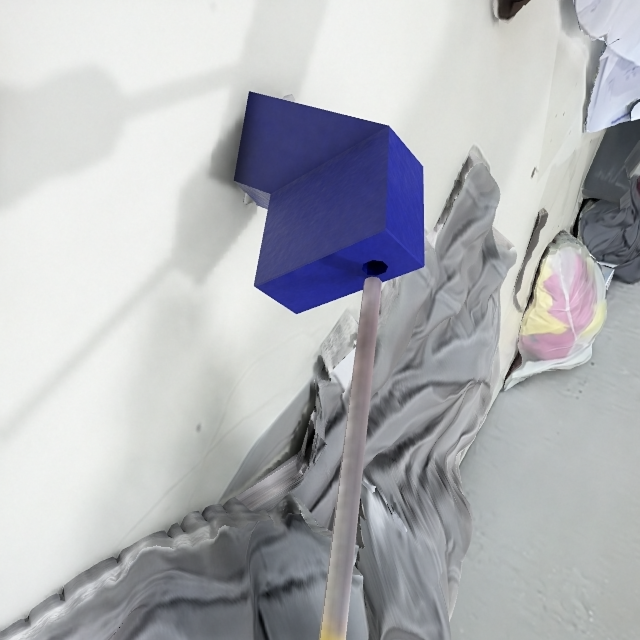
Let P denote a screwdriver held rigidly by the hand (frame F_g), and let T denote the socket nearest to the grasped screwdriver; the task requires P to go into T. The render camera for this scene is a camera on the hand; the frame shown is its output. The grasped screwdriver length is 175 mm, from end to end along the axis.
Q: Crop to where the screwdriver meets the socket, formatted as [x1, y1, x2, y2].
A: [290, 250, 470, 430]
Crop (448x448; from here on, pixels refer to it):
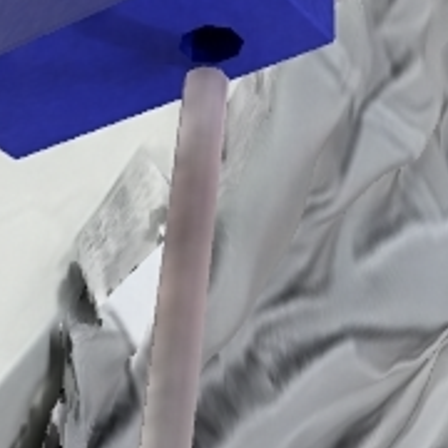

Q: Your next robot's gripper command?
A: Swing the screwdriver's rear end 4° right and 5° to the far side, pivoting on its leading end. Shift the screwdriver 0.002 m to the near side. Then push it straight in.

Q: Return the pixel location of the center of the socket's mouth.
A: [210, 44]

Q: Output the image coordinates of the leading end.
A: [206, 80]

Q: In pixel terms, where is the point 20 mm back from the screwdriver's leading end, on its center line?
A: [185, 241]

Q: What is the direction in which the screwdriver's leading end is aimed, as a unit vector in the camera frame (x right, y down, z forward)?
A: [0.16, -0.81, 0.56]

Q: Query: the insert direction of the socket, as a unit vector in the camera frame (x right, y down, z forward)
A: [0.09, -0.86, 0.50]

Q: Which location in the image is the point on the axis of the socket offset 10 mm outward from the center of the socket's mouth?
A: [207, 125]

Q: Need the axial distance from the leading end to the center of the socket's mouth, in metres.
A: 0.003

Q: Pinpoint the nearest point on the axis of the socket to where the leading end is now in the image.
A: [209, 68]

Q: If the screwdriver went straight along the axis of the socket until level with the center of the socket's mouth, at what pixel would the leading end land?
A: [207, 57]

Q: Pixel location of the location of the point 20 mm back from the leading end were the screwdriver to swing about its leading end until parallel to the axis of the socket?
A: [198, 250]

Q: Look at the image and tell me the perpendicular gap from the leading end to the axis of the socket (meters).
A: 0.002
